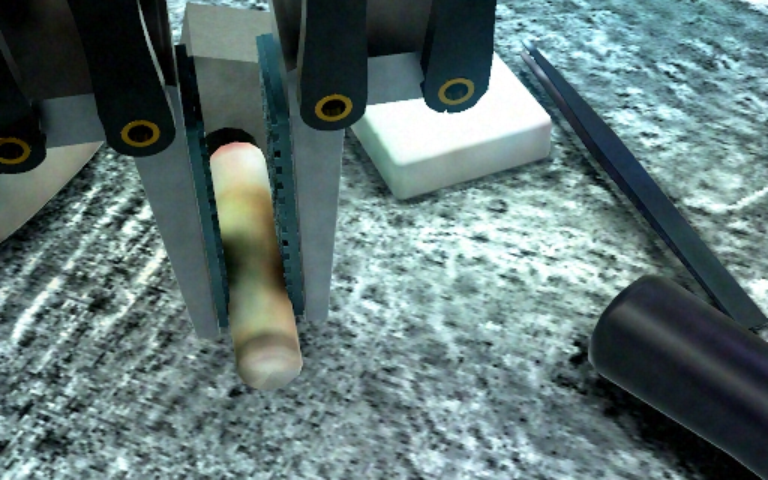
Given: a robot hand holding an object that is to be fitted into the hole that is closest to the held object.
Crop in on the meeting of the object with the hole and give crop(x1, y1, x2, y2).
crop(70, 80, 360, 370)
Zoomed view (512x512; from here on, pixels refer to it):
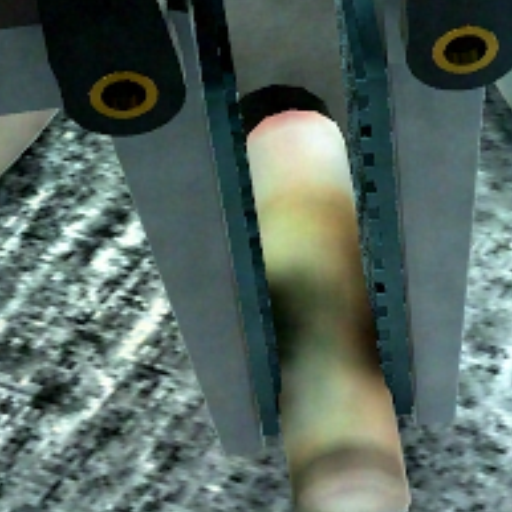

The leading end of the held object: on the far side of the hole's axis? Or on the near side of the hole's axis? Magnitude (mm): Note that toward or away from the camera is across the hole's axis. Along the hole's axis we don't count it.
Near side, 0.8 mm

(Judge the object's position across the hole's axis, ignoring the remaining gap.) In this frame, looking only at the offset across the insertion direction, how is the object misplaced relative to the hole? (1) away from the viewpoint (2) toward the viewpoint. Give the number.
2

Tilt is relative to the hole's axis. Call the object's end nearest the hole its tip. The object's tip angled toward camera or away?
toward

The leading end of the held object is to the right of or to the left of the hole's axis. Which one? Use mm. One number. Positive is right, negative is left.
1.6

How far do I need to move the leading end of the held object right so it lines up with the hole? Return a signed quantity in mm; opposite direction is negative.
-1.6

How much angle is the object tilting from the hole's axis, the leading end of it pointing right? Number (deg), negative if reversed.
-0.2

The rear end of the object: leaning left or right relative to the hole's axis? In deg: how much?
Right, 0.2°
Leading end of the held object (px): x=293, y=140
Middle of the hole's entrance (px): x=278, y=128
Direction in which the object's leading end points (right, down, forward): [-0.19, -0.71, 0.68]
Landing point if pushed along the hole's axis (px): x=290, y=122
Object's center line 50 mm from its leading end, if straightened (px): x=335, y=411
